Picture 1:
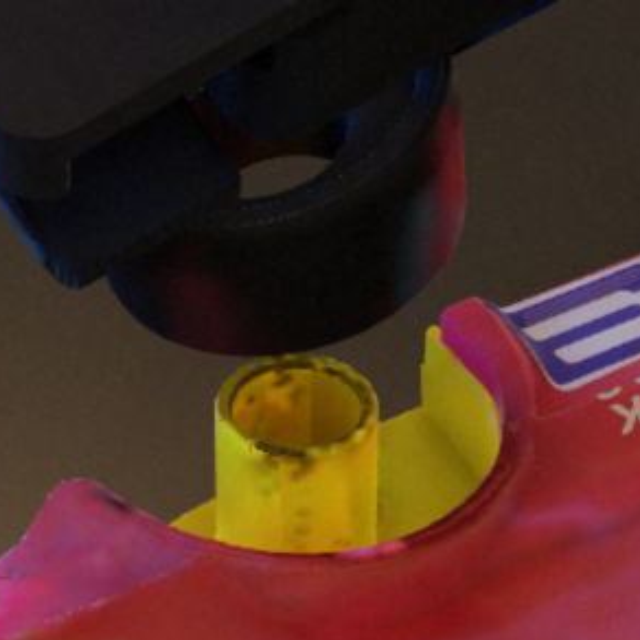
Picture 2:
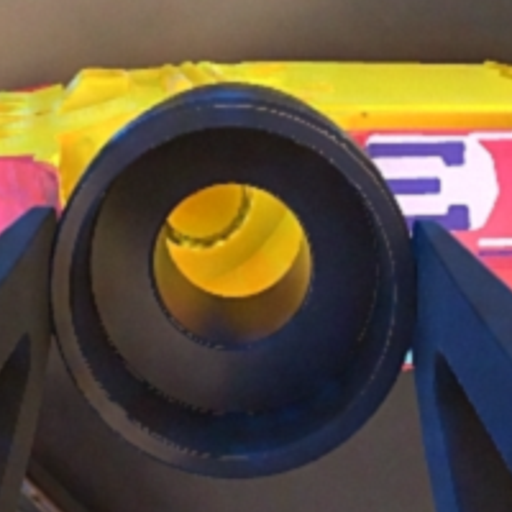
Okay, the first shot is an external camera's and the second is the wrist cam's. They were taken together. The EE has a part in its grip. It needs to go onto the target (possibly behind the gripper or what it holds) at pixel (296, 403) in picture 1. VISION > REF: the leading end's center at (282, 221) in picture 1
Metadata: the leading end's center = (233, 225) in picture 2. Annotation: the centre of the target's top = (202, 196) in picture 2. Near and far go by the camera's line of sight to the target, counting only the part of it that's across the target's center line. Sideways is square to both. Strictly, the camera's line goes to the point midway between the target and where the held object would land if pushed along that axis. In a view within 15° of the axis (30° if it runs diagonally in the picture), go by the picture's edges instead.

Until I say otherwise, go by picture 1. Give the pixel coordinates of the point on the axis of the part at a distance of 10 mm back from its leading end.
(267, 163)
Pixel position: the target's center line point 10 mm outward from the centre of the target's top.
(296, 341)
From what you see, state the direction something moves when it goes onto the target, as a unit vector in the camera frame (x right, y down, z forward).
[0.05, 0.76, 0.65]
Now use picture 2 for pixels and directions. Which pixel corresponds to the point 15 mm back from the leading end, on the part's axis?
(232, 263)
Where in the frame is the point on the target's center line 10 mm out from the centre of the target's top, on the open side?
(212, 213)
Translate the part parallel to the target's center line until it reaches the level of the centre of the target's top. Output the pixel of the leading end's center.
(203, 178)
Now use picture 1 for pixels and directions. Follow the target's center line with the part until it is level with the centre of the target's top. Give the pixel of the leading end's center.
(283, 388)
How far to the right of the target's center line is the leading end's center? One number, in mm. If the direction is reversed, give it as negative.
-1.7
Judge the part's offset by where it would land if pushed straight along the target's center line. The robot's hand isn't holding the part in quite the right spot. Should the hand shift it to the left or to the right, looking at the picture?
It should shift it to the right.
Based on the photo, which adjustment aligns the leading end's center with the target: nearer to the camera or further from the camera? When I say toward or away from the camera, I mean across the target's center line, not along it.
nearer
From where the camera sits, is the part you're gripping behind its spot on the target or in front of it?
Behind
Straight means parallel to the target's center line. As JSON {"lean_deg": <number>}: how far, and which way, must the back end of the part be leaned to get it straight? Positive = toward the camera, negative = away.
{"lean_deg": -7.6}
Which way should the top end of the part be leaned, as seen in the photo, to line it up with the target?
Right
